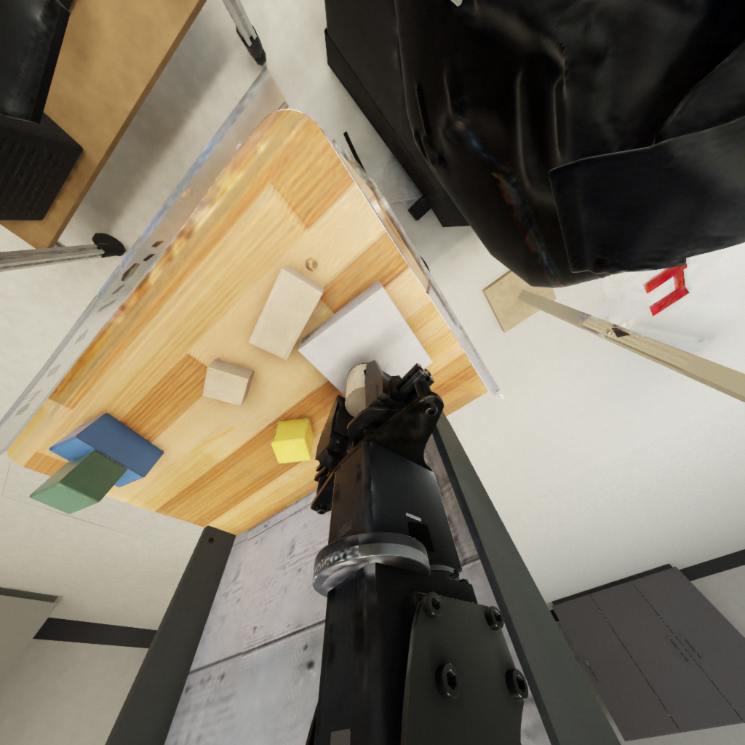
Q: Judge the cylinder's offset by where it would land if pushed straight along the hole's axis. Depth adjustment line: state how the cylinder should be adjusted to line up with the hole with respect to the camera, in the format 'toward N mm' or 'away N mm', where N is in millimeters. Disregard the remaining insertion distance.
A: away 3 mm
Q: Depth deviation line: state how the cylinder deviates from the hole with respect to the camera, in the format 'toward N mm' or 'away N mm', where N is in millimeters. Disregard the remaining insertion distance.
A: toward 3 mm
